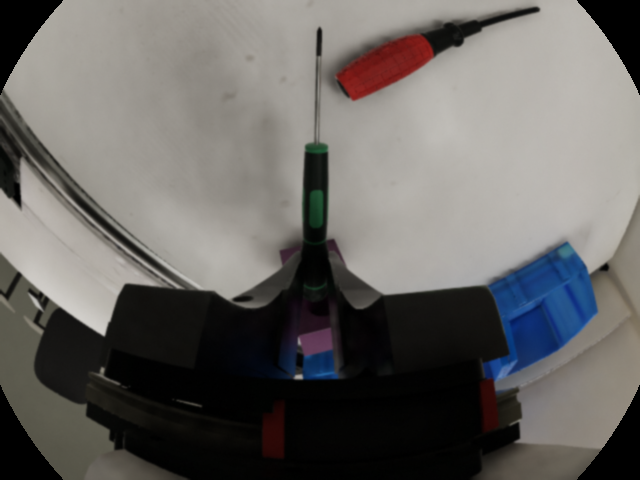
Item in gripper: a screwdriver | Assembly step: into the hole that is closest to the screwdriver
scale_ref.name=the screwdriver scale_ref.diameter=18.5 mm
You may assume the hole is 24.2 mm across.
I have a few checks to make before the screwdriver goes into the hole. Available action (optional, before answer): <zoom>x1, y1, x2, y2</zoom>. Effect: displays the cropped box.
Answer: <zoom>270, 190, 400, 320</zoom>
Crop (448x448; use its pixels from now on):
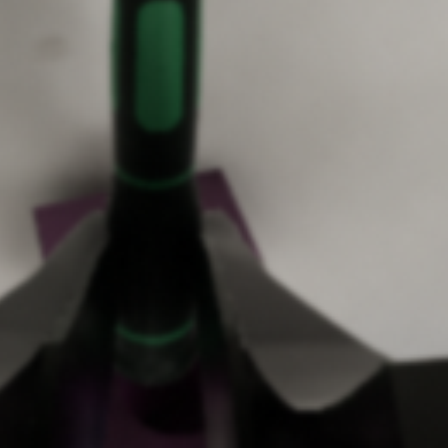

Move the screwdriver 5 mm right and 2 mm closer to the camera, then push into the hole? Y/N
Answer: No. Swing the screwdriver's tail end 4° left and 4° closer to the camera, pivoting on its leading end. Then make that move, and push it straight in.
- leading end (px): (151, 350)
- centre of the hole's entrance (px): (180, 383)
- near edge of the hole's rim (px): (184, 435)
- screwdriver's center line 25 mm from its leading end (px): (152, 262)
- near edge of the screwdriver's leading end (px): (154, 388)
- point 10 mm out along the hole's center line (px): (178, 356)
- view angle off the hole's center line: 31°
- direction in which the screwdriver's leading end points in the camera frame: [-0.03, 0.76, 0.65]
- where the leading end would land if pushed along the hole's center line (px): (154, 376)
